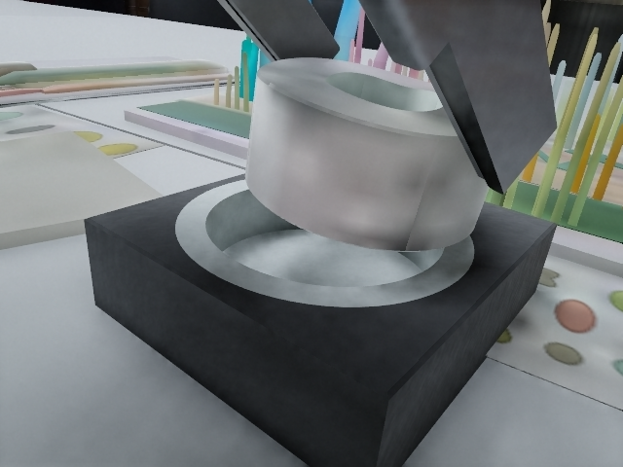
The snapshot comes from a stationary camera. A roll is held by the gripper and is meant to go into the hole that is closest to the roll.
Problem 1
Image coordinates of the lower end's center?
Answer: [360, 191]
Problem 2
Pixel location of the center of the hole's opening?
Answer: [325, 223]
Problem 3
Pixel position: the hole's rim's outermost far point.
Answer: [333, 184]
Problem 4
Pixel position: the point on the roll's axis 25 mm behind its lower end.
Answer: [381, 105]
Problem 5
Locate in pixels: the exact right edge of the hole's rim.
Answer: [444, 237]
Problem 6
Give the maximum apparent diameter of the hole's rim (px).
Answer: 240 px
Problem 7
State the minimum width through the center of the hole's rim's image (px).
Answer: 102 px
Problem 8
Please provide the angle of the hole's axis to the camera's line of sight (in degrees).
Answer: 66 deg
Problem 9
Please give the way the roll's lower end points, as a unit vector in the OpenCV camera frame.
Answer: [-0.17, 0.86, 0.48]
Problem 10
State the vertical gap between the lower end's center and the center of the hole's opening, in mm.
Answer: 8.8 mm
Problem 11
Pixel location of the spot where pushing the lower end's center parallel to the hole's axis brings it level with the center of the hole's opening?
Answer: [356, 218]
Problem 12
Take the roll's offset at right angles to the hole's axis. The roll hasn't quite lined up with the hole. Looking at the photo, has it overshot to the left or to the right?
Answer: It has overshot to the right.
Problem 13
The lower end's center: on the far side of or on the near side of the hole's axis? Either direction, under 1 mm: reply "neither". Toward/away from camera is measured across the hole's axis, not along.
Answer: far side
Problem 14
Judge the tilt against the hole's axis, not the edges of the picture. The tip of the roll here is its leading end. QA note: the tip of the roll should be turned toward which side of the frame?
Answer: Right
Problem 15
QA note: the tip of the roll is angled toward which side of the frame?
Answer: Left
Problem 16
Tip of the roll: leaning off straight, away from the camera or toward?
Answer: Away
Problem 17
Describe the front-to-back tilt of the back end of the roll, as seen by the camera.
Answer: Leaning toward the camera
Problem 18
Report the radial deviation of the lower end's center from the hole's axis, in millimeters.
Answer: 10.6 mm
